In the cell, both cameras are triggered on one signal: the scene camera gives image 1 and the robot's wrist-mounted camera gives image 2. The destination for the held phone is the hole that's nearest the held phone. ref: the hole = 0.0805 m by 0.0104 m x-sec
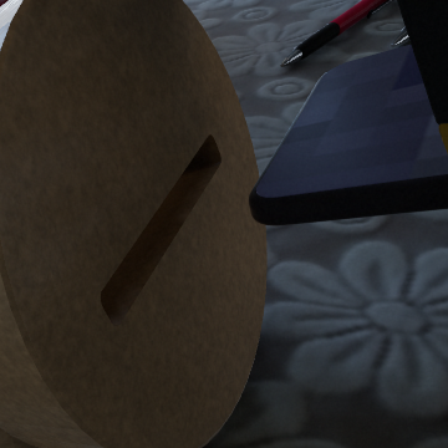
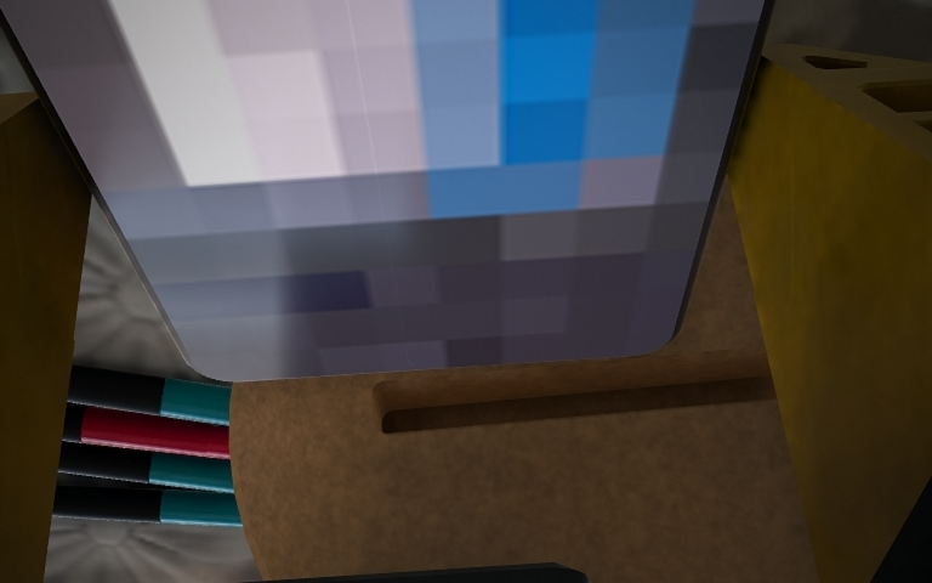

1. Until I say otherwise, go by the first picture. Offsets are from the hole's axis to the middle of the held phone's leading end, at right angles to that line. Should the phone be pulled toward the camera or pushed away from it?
pulled

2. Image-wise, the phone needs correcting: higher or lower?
Lower

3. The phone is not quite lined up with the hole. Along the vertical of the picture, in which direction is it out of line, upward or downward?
Upward

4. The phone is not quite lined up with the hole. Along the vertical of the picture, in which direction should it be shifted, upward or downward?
Downward

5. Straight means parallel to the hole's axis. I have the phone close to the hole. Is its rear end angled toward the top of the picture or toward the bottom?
Bottom

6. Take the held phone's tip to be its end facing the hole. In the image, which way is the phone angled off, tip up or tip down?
Tip up

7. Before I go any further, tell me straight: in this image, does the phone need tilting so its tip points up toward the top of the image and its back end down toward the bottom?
No
